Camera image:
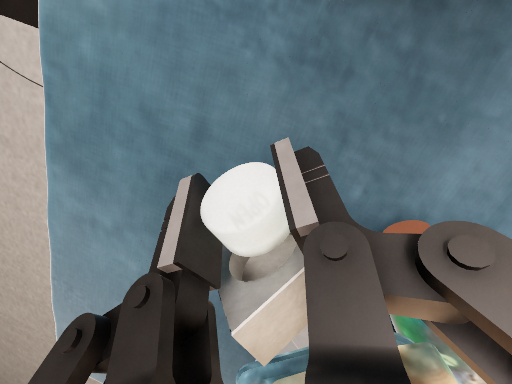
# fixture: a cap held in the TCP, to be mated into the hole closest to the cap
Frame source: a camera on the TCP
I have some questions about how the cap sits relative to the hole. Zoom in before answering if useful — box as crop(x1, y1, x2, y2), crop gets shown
crop(170, 160, 340, 330)
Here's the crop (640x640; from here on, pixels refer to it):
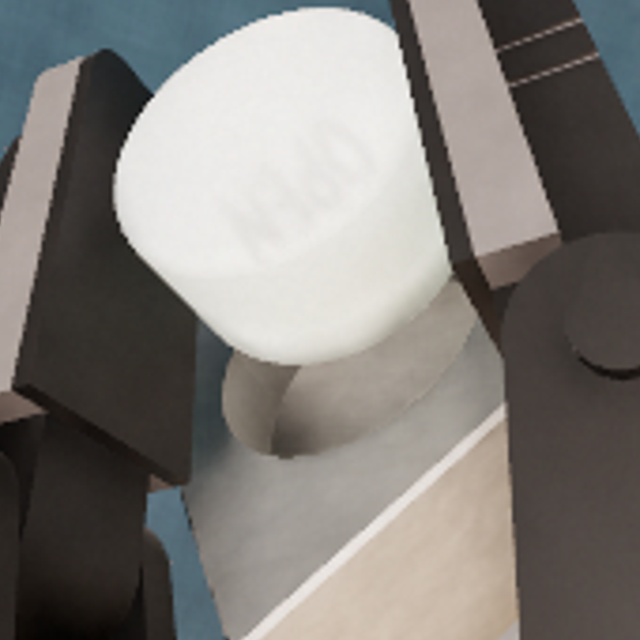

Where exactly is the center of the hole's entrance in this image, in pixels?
[347, 325]

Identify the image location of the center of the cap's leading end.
[327, 223]

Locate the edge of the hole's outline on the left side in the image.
[225, 418]

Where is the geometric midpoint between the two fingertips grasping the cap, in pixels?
[279, 103]

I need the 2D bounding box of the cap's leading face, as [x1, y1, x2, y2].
[196, 109, 474, 365]

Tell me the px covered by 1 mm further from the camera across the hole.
5.4

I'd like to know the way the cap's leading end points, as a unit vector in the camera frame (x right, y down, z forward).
[0.40, 0.64, 0.66]

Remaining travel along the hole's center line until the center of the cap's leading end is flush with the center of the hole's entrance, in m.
0.011 m

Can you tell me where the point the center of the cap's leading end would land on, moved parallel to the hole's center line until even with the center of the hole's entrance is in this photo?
[380, 297]

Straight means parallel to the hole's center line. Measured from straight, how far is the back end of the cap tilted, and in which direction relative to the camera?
20.1°, toward the camera
